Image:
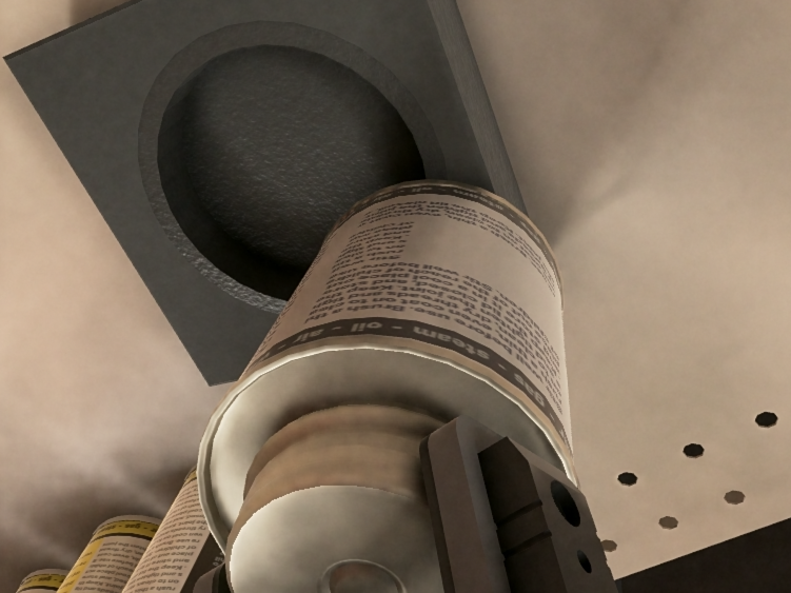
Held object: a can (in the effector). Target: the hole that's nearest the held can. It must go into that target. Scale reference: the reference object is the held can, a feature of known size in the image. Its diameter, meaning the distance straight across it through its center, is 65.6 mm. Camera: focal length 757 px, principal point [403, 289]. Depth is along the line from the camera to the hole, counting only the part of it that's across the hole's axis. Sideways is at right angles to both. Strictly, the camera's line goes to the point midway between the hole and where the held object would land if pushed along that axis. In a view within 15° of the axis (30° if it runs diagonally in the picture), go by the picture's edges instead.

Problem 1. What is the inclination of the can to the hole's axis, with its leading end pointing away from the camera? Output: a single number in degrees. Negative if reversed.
7.0
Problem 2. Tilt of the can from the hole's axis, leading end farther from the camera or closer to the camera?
Farther
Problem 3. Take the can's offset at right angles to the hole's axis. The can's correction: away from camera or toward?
Toward the camera.
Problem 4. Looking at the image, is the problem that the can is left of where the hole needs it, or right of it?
It's right of it.
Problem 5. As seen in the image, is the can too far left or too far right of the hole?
Too far right
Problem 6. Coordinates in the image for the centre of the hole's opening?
[289, 186]
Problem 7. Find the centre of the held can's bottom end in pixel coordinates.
[435, 299]
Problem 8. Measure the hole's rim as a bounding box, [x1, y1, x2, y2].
[157, 45, 427, 303]
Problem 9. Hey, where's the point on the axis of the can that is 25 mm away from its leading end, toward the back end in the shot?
[423, 347]
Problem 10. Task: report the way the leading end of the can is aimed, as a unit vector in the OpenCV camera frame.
[0.15, -0.44, 0.89]
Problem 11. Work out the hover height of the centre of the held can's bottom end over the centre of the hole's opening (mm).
4.7
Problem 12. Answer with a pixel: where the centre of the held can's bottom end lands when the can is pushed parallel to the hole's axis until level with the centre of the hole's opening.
[438, 289]
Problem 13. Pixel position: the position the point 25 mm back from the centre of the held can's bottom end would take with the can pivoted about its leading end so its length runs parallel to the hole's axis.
[419, 357]
